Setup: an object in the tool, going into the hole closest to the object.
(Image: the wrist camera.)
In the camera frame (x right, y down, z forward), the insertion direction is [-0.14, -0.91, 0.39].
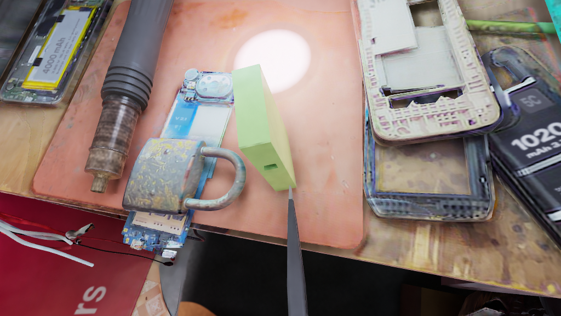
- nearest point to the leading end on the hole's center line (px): [273, 189]
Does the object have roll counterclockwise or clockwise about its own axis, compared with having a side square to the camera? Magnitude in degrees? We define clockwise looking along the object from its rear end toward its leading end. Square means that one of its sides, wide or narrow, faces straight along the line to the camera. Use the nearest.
Can't tell exactly from this view: somewhere between 9° clockwise and 34° counterclockwise. A closer look or another angle would help.
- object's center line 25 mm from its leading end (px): [293, 239]
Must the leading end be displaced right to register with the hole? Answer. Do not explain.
no
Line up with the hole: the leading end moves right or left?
left
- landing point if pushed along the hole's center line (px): [286, 163]
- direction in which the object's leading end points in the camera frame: [-0.04, -0.92, 0.40]
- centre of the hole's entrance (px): [270, 167]
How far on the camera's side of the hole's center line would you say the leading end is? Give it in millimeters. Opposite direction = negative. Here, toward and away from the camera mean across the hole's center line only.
1.5
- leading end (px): [290, 185]
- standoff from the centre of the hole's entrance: 11.7 mm
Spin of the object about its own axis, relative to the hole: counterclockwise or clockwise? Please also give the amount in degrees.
Hard to tell from this view: probably between 21° clockwise and 22° counterclockwise. A closer look or another angle would help.
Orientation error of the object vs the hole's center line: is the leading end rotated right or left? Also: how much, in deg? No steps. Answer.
6° right
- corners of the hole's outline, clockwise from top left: [261, 166], [275, 163], [278, 167], [264, 170]
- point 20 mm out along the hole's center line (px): [275, 206]
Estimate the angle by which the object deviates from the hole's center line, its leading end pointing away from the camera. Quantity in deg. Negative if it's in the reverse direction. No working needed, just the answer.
1
